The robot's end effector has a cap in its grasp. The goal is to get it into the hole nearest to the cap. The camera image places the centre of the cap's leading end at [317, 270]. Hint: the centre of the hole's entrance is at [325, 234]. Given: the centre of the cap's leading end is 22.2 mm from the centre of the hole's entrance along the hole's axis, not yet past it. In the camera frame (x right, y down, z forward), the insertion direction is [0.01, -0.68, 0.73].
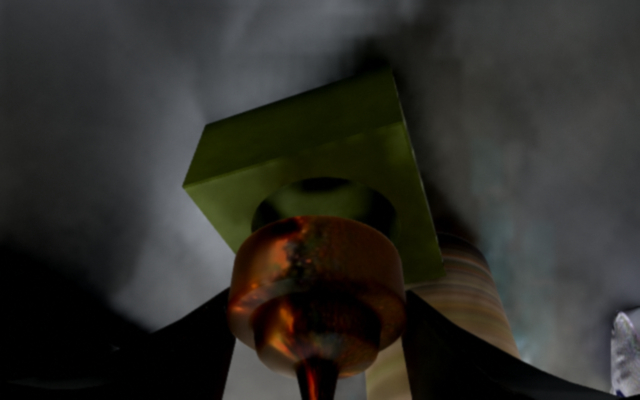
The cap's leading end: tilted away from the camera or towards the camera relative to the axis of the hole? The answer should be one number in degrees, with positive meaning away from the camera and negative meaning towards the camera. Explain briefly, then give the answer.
If it were straight, the cap would be seen about 52° from end-on
It's seen about 54° from end-on
Its rear end leans 54 - 52 = 2° away from the camera, so its leading end points towards the camera
Final answer: -2
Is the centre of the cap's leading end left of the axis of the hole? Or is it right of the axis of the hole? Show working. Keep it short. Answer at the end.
Leading end at [317, 270], hole at [325, 234]
Gap along the axis ≈ 22.2 mm
Pushed straight in, it lands at [318, 223]
Its miss has a component of 7.0 px left
Scale that way ≈ 2.57 px/mm
Offset = 7.0 / 2.57 = 2.7 mm
Final answer: left
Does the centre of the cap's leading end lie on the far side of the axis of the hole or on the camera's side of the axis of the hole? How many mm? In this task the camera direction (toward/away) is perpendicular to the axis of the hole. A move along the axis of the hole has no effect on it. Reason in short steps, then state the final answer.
Leading end at [317, 270], hole at [325, 234]
Gap along the axis ≈ 22.2 mm
Pushed straight in, it lands at [318, 223]
Its miss has a component of 10.5 px towards the camera
Scale that way ≈ 1.76 px/mm
Offset = 10.5 / 1.76 = 6.0 mm
Final answer: camera's side, 6.0 mm
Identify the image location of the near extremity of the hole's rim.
[327, 177]
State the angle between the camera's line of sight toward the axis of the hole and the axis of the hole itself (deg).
48 deg
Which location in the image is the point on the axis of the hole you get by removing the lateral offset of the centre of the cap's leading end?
[325, 280]
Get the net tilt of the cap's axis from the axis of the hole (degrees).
2 deg
